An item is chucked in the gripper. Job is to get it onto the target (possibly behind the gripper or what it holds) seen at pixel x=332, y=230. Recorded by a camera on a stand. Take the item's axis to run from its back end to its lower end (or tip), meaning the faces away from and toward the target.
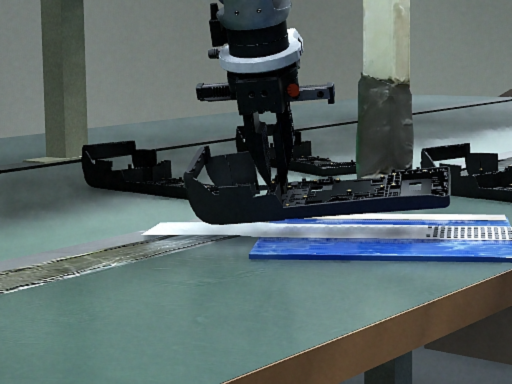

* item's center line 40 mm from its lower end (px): [326, 155]
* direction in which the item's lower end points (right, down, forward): [0.13, 0.94, 0.32]
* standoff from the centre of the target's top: 25.0 mm
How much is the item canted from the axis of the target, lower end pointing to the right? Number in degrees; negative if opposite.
6
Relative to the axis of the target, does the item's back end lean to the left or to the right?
left
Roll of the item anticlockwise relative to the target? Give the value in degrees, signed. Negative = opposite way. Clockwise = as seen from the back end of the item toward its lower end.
0
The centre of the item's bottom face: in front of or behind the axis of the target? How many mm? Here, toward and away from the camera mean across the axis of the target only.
Hard to tell from this view: somewhere between 11.0 mm in front and 10.0 mm behind. A closer look or another angle would help.
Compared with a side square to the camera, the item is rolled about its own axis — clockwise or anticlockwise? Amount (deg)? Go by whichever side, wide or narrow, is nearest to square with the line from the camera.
clockwise, 8°
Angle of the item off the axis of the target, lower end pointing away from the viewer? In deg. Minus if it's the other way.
12
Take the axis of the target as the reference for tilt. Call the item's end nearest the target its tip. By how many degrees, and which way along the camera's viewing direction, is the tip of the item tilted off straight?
12° away from the camera
